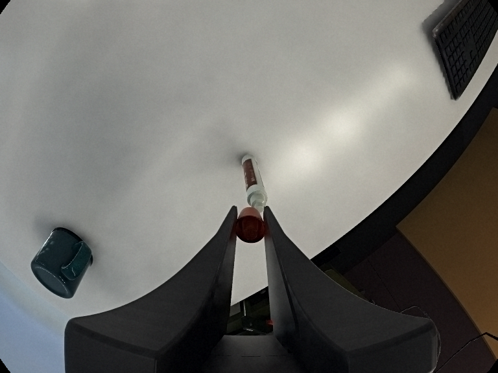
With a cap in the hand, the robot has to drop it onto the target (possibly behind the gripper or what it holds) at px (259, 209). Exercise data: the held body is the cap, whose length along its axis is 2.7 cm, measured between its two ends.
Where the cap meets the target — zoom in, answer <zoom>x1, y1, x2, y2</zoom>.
<zoom>190, 170, 290, 270</zoom>
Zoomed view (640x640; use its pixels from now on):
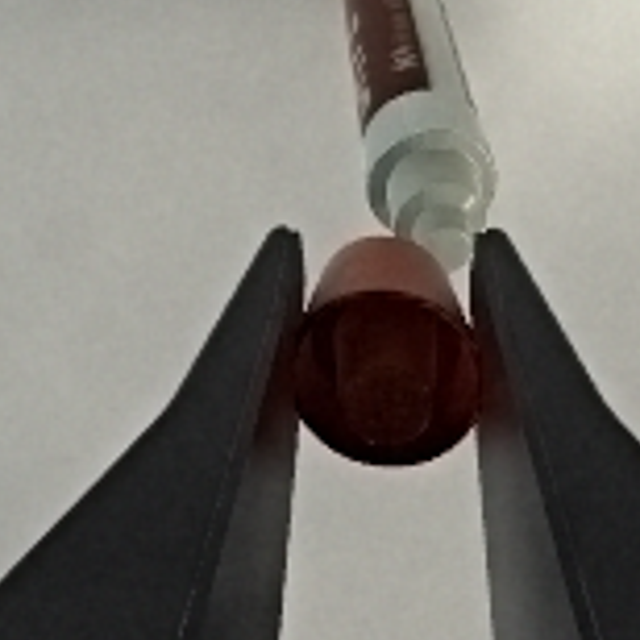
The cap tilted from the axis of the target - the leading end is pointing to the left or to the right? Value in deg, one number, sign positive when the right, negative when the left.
7
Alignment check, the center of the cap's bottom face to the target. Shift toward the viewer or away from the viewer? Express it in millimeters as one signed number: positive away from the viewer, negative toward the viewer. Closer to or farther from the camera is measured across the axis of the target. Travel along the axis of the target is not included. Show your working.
Leading end at (386, 297), target at (446, 252)
Gap along the axis ≈ 15.0 mm
Pushed straight on, it lands at (371, 224)
Its miss has a component of 45.2 px toward the viewer
Scale that way ≈ 6.97 px/mm
Offset = 45.2 / 6.97 = 6.5 mm
Answer: 6.5
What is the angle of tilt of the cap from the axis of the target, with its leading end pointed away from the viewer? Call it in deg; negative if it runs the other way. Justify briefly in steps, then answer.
Leading end at (386, 297)
20 mm back along its center line: (374, 379)
If it were straight, that would be at (410, 417)
The difference has a component of 40.2 px toward the viewer
At about 7.95 px/mm, that's 40.2 / 7.95 = 5.1 mm
Its tail end leans asin(5.1 / 20) = 15° that way, so its leading end points away from the viewer
Answer: 15
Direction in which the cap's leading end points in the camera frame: [0.06, -0.25, 0.97]
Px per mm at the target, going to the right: 8.3
